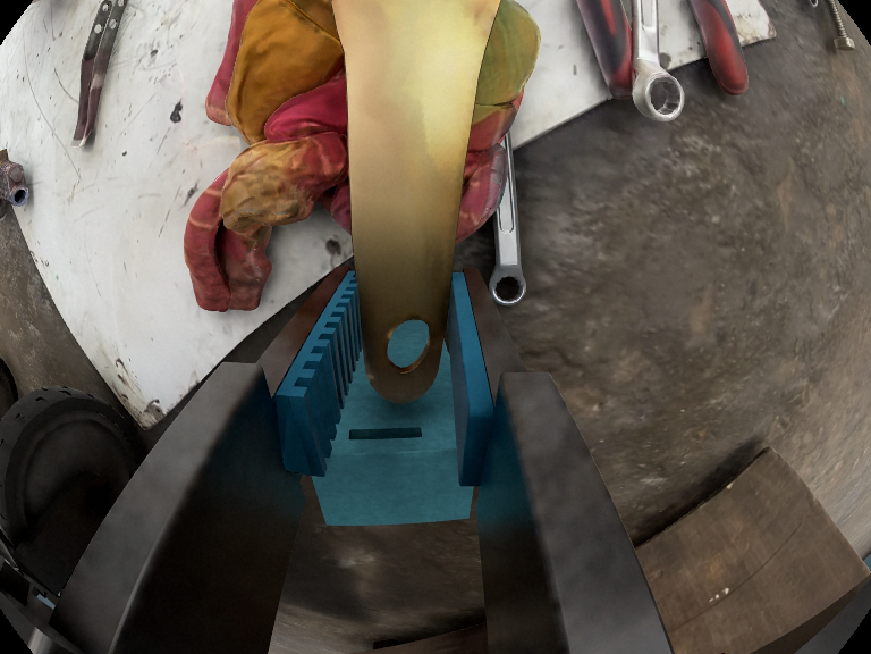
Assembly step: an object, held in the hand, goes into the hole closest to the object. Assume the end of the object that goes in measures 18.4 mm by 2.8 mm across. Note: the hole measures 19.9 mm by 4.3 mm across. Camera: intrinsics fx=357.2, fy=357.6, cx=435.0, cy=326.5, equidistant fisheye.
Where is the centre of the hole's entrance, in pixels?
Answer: [385, 433]

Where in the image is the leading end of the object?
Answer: [402, 401]

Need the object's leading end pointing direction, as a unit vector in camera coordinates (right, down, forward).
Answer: [-0.04, 0.90, 0.44]

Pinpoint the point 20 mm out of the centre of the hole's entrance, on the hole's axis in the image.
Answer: [381, 371]

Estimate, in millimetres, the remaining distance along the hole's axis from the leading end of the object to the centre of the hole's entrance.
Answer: 9.0 mm

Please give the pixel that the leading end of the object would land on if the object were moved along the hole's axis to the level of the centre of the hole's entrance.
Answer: [402, 427]

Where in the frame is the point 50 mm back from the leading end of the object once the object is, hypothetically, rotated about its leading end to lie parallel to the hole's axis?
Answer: [399, 205]

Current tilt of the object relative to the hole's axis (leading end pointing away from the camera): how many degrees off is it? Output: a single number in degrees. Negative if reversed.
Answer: 2

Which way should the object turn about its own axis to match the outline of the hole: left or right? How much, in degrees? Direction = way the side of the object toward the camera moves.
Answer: Left, 2°

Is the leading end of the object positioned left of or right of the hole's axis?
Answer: Right

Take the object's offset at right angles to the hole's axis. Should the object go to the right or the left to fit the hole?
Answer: It should go to the left.

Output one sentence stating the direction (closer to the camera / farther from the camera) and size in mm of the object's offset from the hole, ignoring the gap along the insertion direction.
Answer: The object is 2.4 mm farther from the camera.

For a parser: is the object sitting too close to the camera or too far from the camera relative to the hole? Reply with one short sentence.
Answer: It is too far from the camera.

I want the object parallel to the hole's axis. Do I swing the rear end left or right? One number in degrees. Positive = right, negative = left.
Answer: -1

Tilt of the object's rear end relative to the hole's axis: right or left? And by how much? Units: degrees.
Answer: Right, 1°
